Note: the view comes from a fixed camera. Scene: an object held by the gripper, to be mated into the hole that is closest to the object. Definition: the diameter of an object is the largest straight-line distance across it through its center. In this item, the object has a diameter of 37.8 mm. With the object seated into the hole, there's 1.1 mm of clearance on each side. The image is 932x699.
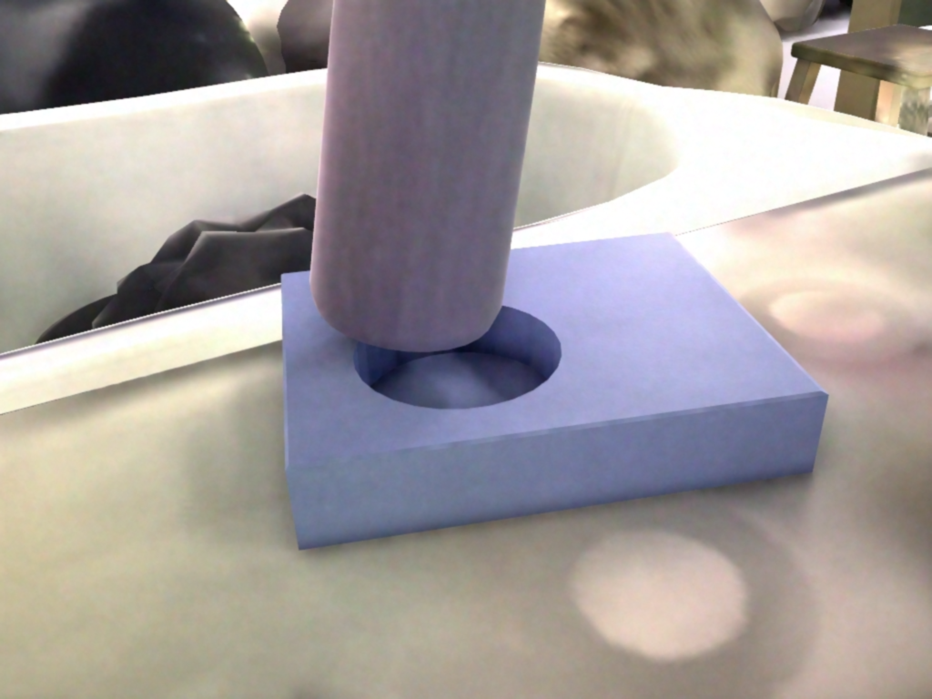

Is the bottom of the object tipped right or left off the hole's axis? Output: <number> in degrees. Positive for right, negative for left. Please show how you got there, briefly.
Bottom at (405, 306)
50 mm back along its center line: (434, 50)
If it were straight, that would be at (385, 47)
The difference has a component of 48.6 px right
At about 5.87 px/mm, that's 48.6 / 5.87 = 8.3 mm
Its tail end leans asin(8.3 / 50) = 10° that way, so its bottom points left
Final answer: -10
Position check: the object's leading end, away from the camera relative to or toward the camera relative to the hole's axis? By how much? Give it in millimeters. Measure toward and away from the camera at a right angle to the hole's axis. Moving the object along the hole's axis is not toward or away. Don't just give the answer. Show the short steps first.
Bottom at (405, 306), hole at (457, 349)
Gap along the axis ≈ 4.9 mm
Pushed straight in, it lands at (406, 327)
Its miss has a component of 25.5 px away from the camera
Scale that way ≈ 2.53 px/mm
Offset = 25.5 / 2.53 = 10.1 mm
Final answer: away, 10.1 mm
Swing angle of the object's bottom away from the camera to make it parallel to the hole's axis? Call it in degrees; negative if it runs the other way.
-1
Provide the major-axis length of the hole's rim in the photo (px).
208 px
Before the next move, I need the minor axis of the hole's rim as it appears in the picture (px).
107 px
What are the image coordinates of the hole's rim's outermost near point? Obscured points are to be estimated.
(463, 409)
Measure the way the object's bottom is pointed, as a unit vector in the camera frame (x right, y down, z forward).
[-0.13, 0.85, 0.52]
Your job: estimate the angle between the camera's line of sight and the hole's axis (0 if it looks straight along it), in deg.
59°
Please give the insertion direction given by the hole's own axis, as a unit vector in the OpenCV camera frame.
[0.03, 0.86, 0.51]
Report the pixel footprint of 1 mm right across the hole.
5.2
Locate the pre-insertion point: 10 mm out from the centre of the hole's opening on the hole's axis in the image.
(455, 304)
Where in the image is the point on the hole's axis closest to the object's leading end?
(456, 327)
